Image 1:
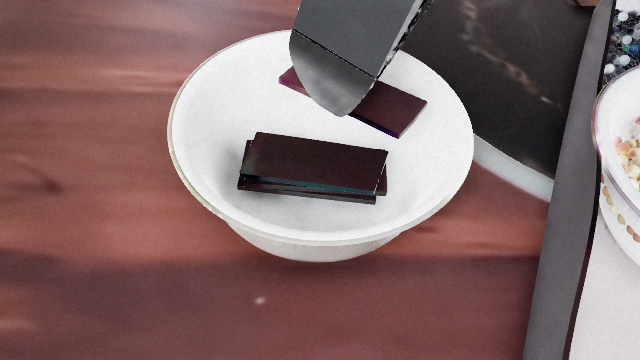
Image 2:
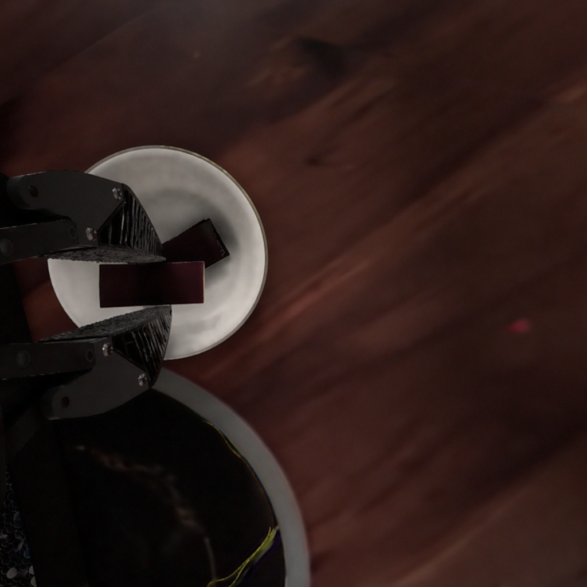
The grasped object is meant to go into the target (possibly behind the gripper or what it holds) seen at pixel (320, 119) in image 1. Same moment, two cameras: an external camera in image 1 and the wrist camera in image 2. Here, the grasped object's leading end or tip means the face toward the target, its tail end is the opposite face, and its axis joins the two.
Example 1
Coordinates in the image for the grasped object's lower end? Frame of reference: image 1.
[351, 94]
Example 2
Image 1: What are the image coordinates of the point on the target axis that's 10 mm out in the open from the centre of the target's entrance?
[322, 98]
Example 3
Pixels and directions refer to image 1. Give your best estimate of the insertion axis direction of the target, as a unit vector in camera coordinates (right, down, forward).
[-0.06, 0.65, 0.76]
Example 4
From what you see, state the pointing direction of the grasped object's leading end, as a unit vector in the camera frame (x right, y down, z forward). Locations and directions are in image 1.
[-0.07, 0.65, 0.76]
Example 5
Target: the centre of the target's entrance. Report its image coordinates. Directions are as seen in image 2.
[161, 254]
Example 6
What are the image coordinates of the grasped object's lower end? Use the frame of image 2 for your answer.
[153, 284]
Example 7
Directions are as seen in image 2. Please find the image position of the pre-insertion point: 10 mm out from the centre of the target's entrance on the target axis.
[156, 253]
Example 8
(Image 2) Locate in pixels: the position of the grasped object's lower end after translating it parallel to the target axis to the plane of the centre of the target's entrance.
[154, 284]
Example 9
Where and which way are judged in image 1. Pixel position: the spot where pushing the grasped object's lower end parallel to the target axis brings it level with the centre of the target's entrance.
[351, 100]
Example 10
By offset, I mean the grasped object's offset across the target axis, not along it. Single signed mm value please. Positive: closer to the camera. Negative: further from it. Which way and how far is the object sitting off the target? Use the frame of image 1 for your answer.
-11.9
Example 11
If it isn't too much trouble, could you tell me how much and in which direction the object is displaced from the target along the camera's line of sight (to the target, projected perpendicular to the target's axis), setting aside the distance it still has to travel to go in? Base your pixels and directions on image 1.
11.9 mm away from the camera
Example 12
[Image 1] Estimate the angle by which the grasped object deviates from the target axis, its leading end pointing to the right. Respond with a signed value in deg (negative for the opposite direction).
0
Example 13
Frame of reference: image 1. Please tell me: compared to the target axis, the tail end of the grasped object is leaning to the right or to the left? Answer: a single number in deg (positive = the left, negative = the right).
0
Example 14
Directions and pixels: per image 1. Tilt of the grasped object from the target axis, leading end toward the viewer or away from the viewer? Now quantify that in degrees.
0 degrees
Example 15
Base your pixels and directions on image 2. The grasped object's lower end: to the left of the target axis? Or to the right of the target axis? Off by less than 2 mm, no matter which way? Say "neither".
Left
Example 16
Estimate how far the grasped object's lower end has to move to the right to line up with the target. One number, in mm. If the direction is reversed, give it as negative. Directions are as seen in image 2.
3.5
